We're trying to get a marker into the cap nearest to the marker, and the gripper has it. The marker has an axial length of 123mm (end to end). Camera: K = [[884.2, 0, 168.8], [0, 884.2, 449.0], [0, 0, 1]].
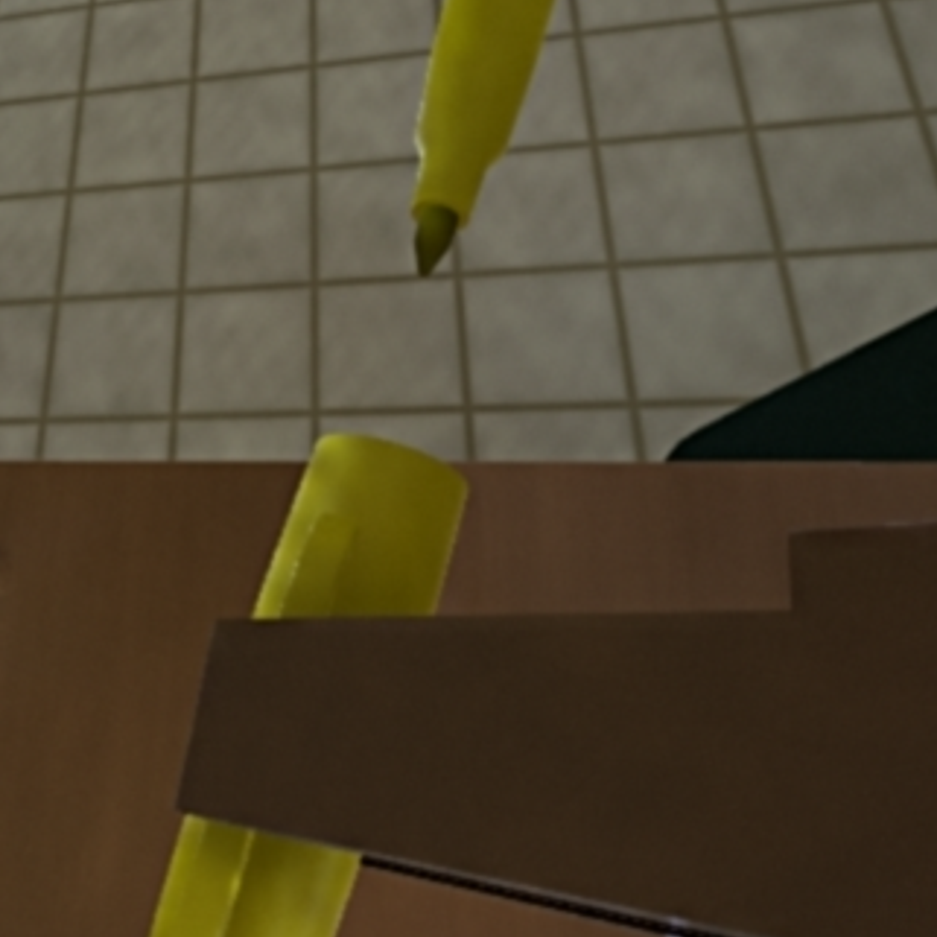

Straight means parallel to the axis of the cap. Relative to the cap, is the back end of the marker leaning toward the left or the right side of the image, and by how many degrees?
Toward the left side, 3 degrees
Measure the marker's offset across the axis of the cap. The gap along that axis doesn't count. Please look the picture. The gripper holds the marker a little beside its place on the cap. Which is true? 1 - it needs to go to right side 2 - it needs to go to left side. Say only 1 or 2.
1
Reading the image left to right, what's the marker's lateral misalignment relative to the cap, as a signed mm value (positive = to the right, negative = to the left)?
-2.4 mm
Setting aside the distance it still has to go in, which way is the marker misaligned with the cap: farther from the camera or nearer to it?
Nearer
